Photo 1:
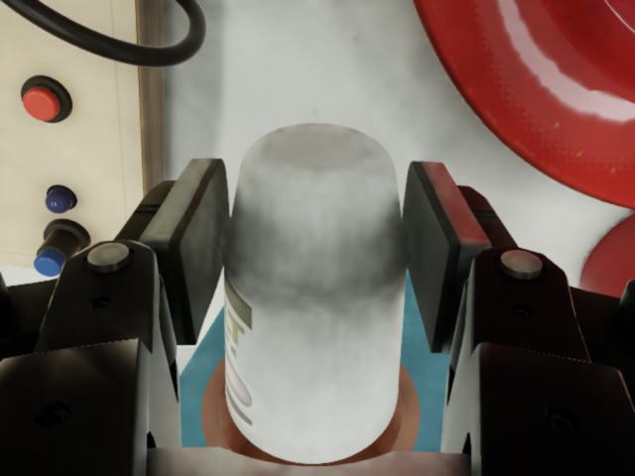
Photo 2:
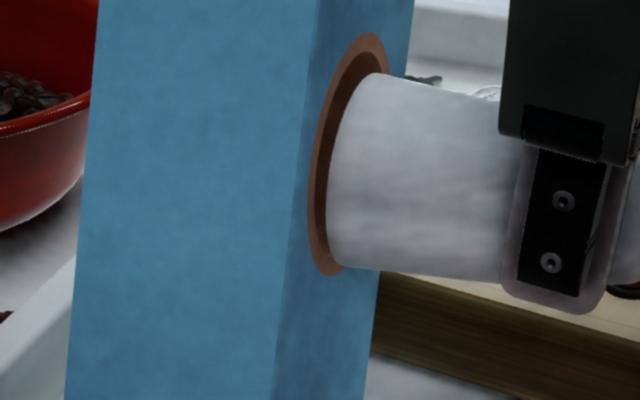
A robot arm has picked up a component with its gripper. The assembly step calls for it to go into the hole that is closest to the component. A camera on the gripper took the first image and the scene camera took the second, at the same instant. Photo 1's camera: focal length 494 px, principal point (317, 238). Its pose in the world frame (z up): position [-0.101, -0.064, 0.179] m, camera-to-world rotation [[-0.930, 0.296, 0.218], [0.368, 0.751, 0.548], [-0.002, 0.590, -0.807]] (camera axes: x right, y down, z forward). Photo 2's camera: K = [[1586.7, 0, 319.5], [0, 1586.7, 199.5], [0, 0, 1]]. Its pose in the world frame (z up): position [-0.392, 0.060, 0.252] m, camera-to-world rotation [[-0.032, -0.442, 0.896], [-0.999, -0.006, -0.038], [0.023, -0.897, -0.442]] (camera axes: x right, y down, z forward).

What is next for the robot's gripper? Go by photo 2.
Move the component 3.0 mm toward the top of the picture and 1.3 mm nearer to the camera. Then push it straight in.
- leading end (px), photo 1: (311, 383)
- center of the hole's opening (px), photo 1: (311, 398)
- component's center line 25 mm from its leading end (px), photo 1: (313, 317)
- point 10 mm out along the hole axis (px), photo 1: (311, 374)
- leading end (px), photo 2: (359, 169)
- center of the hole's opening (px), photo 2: (351, 154)
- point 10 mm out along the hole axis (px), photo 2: (392, 162)
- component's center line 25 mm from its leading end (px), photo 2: (463, 187)
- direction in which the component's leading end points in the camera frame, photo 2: [-0.93, -0.17, 0.32]
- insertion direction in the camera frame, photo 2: [-0.93, -0.18, 0.31]
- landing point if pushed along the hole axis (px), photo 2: (350, 167)
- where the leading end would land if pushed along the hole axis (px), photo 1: (311, 388)
